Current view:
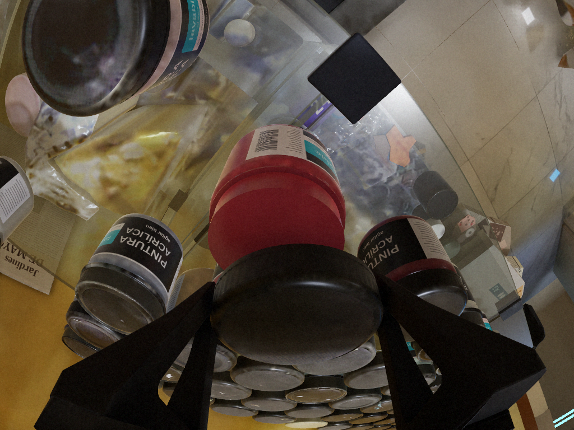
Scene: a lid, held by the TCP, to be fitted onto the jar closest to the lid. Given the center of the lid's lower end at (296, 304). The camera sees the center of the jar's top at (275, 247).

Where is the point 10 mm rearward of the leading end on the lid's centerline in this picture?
(297, 323)
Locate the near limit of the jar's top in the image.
(274, 187)
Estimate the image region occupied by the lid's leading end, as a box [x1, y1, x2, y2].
[214, 243, 376, 341]
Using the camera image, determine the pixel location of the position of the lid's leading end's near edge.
(299, 243)
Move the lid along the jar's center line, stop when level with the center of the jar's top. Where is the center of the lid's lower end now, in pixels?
(295, 267)
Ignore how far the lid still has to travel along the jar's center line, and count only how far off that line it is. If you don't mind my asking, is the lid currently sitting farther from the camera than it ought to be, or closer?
farther
